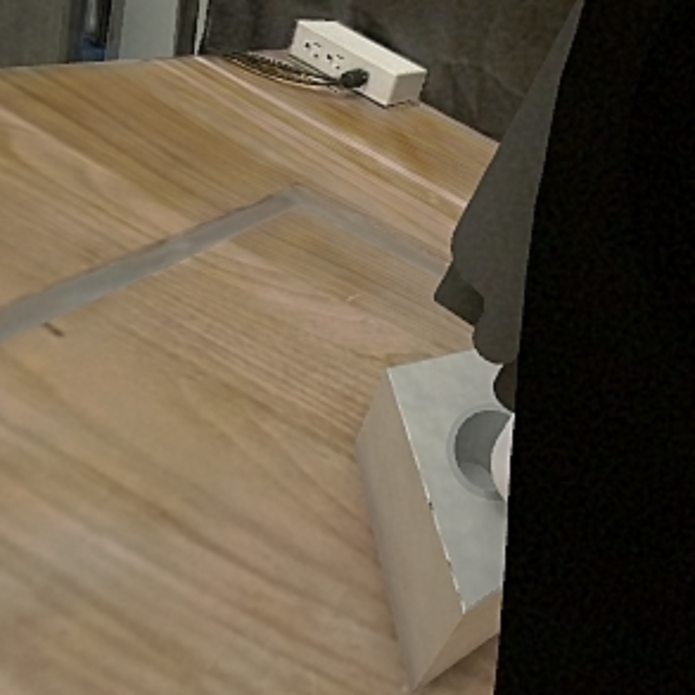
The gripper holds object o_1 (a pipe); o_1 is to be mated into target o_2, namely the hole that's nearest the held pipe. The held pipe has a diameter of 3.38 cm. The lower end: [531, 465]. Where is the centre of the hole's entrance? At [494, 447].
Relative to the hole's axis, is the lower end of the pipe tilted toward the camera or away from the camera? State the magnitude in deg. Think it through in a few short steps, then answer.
If it were straight, the pipe would be seen about 38° from end-on
It's seen about 33° from end-on
Its top leans 38 - 33 = 5° toward the camera, so its lower end points away from the camera
=> away, 5°

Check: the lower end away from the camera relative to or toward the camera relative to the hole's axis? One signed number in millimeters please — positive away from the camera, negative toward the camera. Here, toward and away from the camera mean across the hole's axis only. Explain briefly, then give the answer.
Lower end at [531, 465], hole at [494, 447]
Gap along the axis ≈ 16.1 mm
Pushed straight in, it lands at [515, 489]
Its miss has a component of 20.5 px toward the camera
Scale that way ≈ 2.29 px/mm
Offset = 20.5 / 2.29 = 9.0 mm
=> -9.0

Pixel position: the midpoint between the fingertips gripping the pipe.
[683, 236]

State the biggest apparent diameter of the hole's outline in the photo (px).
84 px

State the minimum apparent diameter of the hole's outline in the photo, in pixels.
76 px

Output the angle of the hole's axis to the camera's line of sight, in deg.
38°
